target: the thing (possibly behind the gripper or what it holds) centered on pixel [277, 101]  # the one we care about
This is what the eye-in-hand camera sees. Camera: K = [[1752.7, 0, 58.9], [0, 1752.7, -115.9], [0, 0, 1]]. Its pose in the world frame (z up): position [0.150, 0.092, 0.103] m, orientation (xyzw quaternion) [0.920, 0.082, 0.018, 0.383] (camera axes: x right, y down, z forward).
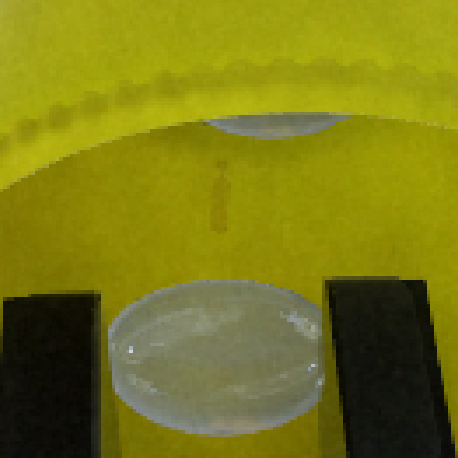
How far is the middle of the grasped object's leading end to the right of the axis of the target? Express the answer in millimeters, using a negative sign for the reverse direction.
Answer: -5.6
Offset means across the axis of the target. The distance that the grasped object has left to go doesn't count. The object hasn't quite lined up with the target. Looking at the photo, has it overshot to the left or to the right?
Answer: It has overshot to the left.
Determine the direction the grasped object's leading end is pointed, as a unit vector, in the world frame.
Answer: [-0.03, 0.10, -0.99]
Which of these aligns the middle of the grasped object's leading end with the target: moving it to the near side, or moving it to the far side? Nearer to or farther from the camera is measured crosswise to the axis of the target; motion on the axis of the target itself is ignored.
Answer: Near side
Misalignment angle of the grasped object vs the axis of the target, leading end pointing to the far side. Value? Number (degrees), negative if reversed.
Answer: -6
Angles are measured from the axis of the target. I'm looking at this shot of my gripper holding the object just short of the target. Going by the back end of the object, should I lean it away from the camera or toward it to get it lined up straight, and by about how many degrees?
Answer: Toward the camera, 6°
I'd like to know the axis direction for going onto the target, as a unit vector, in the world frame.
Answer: [0.00, 0.00, -1.00]
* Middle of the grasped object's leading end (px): (221, 324)
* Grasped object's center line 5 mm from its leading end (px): (224, 384)
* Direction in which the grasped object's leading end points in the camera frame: [0.02, -0.78, 0.63]
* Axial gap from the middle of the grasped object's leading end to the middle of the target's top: 18.9 mm
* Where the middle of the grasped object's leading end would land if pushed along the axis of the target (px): (213, 132)
